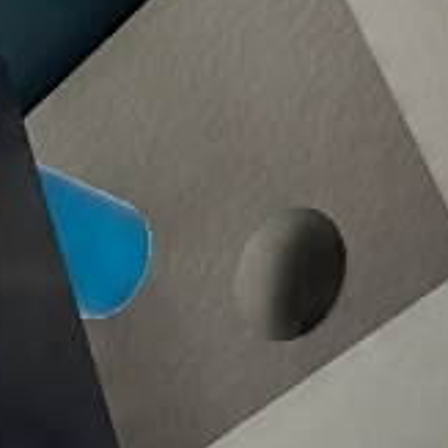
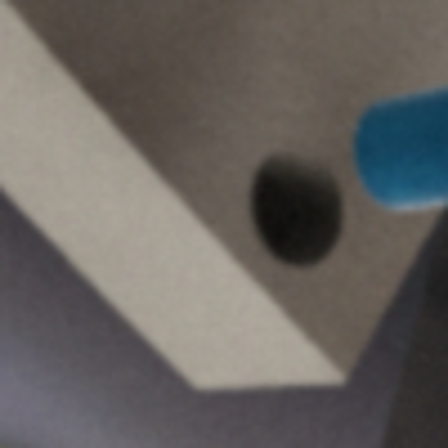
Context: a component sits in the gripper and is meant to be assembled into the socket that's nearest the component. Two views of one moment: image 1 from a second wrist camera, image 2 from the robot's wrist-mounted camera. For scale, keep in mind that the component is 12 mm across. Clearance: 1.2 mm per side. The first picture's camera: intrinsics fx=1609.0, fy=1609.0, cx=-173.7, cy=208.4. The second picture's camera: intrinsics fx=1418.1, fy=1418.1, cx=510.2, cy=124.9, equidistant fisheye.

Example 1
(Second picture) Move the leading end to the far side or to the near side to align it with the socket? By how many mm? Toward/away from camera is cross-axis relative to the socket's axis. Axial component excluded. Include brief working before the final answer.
The second picture: leading end at (390, 155), socket at (297, 206)
The first picture: leading end at (106, 261), socket at (288, 273)
Let g be the gap along the axis, d the offset away from the second picture's camera, and s the offset downward in the second picture
s ≈ -3.7 mm
In the second picture it looks 10.7 mm out along the axis: 0.66 g + 0.75 d + 0.01 s = 10.7
In the first picture it looks 5.2 mm across the axis (down is positive): -0.97 d - 0.23 s = 5.2
Solving: g = 21.4 mm, d = -4.5 mm
Final answer: far side, 4.5 mm

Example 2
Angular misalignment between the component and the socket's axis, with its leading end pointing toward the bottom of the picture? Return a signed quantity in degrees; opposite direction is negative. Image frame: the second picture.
-1
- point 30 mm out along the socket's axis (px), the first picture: (75, 192)
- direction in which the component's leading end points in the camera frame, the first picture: [0.79, 0.31, 0.53]
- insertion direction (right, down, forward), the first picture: [0.81, 0.27, 0.52]
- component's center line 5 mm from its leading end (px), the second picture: (425, 148)
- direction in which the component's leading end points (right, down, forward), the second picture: [-0.78, 0.14, 0.61]
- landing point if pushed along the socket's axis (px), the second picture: (264, 181)
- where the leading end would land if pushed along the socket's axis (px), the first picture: (252, 313)

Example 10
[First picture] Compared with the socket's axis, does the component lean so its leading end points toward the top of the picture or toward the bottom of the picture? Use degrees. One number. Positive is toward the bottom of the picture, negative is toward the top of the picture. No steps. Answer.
2
